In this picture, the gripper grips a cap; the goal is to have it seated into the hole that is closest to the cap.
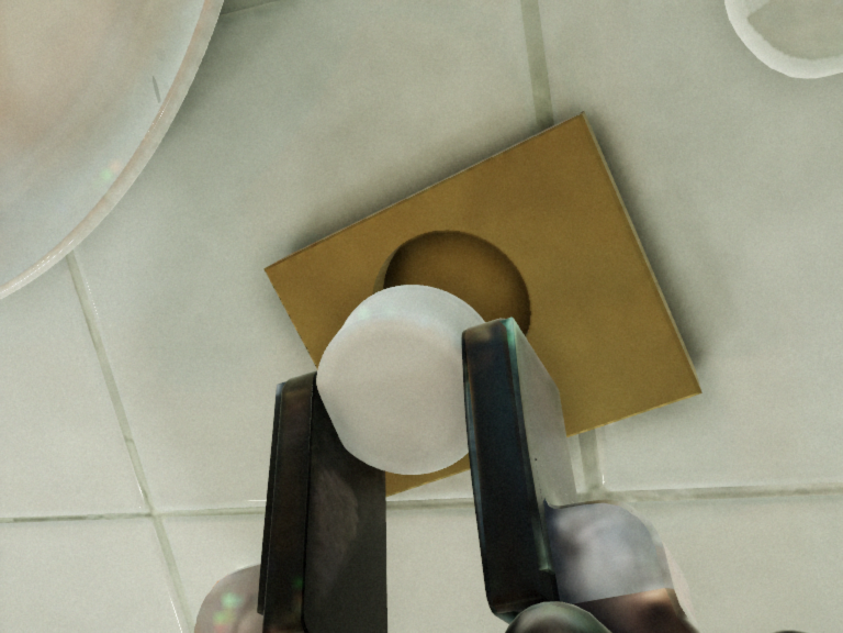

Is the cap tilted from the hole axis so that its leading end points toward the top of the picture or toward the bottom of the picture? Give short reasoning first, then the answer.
Leading end at (417, 363)
10 mm back along its center line: (403, 391)
If it were straight, that would be at (401, 388)
The difference has a component of 2.4 px toward the bottom of the picture
At about 6.42 px/mm, that's 2.4 / 6.42 = 0.4 mm
Its tail end leans asin(0.4 / 10) = 2° that way, so its leading end points toward the top of the picture
=> Up
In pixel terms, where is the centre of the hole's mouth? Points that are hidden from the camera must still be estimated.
(449, 310)
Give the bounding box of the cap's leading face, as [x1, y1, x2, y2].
[338, 284, 500, 437]
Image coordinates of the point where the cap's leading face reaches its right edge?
(501, 369)
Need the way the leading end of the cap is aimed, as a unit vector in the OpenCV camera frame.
[0.20, -0.34, 0.92]
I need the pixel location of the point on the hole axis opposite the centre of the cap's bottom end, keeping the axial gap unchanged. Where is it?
(414, 361)
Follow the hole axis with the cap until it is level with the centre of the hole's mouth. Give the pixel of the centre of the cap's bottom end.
(452, 312)
